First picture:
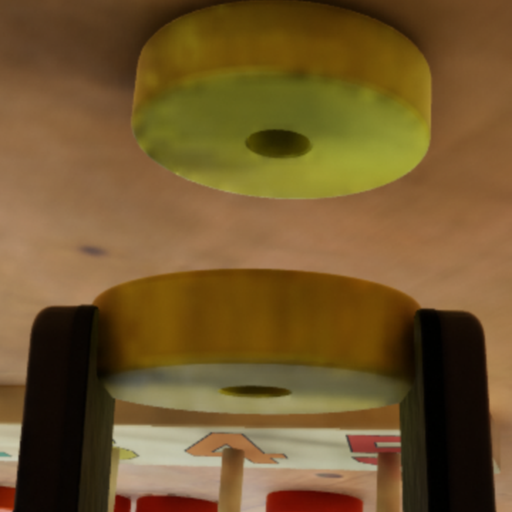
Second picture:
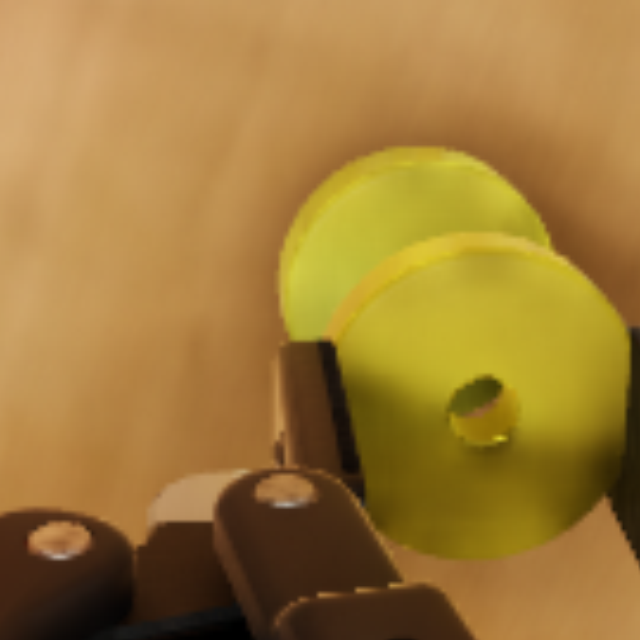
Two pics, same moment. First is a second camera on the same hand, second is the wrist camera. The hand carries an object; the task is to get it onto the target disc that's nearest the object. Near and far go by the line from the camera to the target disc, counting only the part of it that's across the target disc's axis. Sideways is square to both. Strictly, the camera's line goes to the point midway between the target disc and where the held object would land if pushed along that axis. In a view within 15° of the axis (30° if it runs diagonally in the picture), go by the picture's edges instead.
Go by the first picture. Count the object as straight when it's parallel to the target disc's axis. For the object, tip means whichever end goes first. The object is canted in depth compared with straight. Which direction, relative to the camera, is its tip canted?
Toward the camera

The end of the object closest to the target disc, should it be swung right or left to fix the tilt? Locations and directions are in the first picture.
It should be swung right.

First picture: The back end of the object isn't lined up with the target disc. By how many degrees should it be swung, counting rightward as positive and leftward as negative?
-3°

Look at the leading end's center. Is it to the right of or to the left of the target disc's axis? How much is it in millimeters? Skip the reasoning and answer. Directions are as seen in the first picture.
left, 1.3 mm

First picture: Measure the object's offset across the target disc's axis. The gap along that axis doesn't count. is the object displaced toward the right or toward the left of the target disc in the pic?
toward the left

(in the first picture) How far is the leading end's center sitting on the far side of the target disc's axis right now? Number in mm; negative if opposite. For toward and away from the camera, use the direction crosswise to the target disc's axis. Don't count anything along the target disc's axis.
-3.4

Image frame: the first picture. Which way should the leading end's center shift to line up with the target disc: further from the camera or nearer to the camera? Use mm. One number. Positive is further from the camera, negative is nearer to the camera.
3.4
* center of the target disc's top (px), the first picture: (278, 144)
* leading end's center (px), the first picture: (256, 308)
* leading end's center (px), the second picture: (469, 385)
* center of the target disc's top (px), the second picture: (424, 298)
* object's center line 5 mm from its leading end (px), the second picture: (476, 399)
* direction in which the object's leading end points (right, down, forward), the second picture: [-0.01, -0.24, 0.97]
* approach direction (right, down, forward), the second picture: [-0.06, -0.31, 0.95]
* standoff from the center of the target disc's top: 21.7 mm
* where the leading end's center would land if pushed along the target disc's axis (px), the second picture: (433, 323)
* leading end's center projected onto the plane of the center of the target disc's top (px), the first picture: (268, 131)
